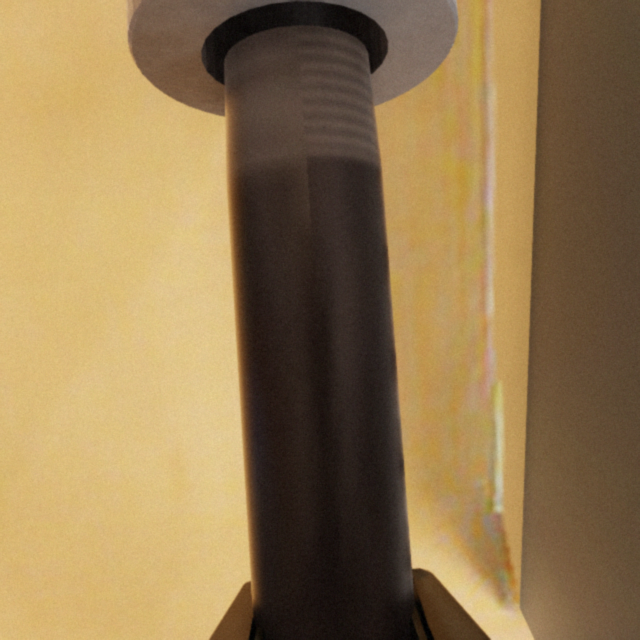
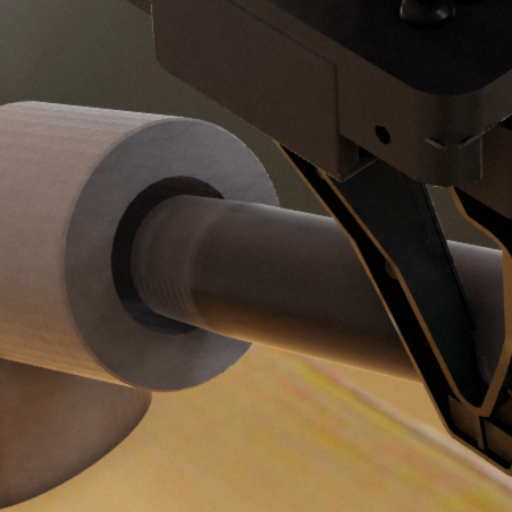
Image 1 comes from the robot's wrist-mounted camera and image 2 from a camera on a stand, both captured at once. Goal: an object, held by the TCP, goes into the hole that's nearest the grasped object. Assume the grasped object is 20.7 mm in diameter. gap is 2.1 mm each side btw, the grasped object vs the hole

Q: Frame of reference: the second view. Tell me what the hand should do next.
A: It's lined up and straight, so guide it straight in.
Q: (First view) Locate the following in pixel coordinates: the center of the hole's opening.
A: [295, 57]
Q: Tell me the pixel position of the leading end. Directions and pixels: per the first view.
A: [296, 63]
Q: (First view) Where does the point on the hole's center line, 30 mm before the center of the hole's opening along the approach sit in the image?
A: [310, 276]
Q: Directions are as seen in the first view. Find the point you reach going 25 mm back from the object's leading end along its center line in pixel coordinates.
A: [309, 246]
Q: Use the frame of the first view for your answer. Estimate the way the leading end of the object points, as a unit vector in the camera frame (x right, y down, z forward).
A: [-0.07, -1.00, 0.05]
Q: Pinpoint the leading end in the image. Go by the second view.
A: [180, 256]
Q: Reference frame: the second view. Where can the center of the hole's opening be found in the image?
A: [177, 255]
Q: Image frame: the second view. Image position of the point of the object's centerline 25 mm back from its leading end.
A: [280, 278]
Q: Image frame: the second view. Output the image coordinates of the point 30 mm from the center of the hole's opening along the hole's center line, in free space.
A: [294, 275]
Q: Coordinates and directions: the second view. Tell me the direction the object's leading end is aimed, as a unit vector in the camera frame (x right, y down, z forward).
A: [-0.59, -0.15, 0.79]
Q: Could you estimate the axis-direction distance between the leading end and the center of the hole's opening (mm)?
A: 0.8
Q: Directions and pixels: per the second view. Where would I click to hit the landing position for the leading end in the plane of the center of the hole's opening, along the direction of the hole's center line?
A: [177, 255]
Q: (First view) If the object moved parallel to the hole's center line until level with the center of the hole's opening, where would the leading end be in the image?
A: [296, 57]
